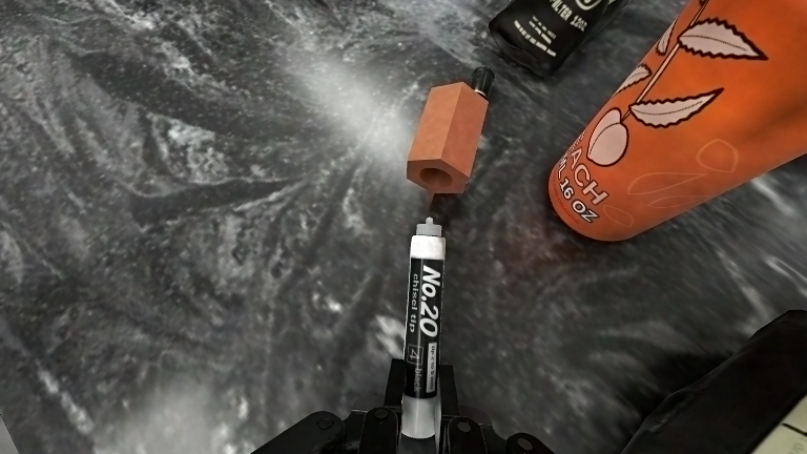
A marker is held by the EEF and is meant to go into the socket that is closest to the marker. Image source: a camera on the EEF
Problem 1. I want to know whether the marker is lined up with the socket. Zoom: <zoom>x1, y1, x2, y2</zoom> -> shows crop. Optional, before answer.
<zoom>250, 100, 500, 350</zoom>
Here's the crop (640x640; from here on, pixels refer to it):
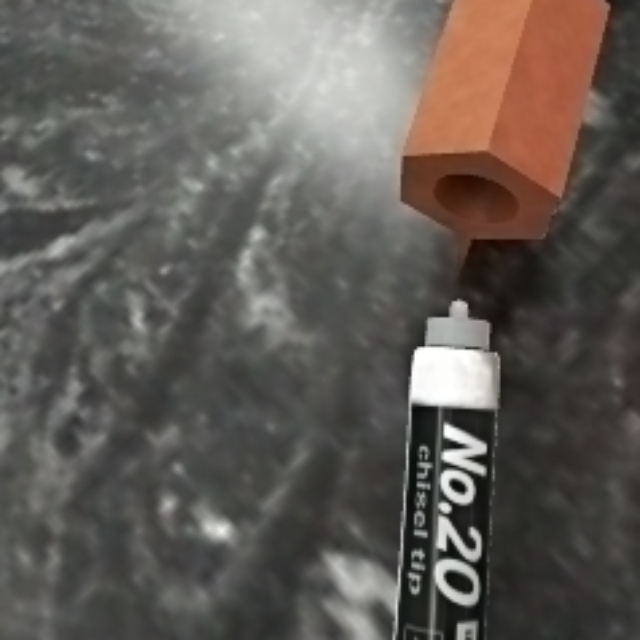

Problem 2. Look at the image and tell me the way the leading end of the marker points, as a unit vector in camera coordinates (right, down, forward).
[0.07, -0.99, 0.10]

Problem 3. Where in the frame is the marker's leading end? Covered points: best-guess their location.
(459, 299)

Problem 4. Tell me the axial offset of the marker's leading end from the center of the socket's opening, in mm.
23.0 mm

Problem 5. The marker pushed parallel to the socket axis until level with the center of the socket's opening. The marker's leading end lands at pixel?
(488, 202)

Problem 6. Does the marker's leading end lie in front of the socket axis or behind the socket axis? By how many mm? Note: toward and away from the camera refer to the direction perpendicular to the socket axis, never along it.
In front, 0.3 mm

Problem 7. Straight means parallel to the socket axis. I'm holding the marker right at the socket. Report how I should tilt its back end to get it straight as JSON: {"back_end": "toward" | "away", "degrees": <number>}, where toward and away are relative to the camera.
{"back_end": "toward", "degrees": 15}

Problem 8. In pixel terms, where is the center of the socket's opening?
(475, 199)
